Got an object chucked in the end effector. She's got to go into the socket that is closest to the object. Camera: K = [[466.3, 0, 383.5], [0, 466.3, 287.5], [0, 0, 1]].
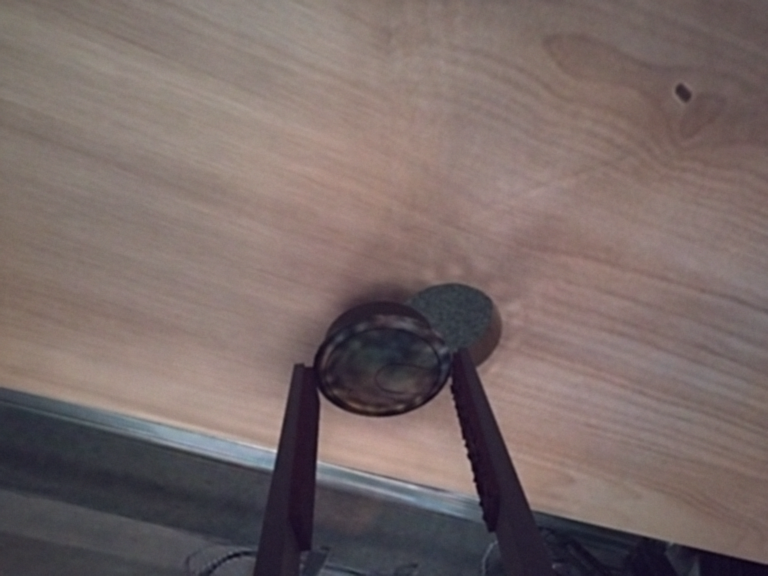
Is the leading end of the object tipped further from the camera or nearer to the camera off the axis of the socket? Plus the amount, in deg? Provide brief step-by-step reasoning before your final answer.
If it were straight, the object would be seen about 35° from end-on
It's seen about 41° from end-on
Its back end leans 41 - 35 = 6° further from the camera, so its leading end points nearer to the camera
Answer: 6° nearer
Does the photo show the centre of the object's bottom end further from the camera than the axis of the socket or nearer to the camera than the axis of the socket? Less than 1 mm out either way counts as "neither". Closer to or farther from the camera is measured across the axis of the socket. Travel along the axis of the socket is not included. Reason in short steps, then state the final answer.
Leading end at x=379, y=346, socket at x=446, y=333
Gap along the axis ≈ 9.4 mm
Pushed straight in, it lands at x=379, y=332
Its miss has a component of 12.4 px nearer to the camera
Scale that way ≈ 2.1 px/mm
Offset = 12.4 / 2.1 = 5.9 mm
Answer: nearer
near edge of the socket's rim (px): x=439, y=284
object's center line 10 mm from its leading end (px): x=381, y=364
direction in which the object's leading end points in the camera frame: [-0.06, -0.56, 0.82]
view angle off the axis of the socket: 35°
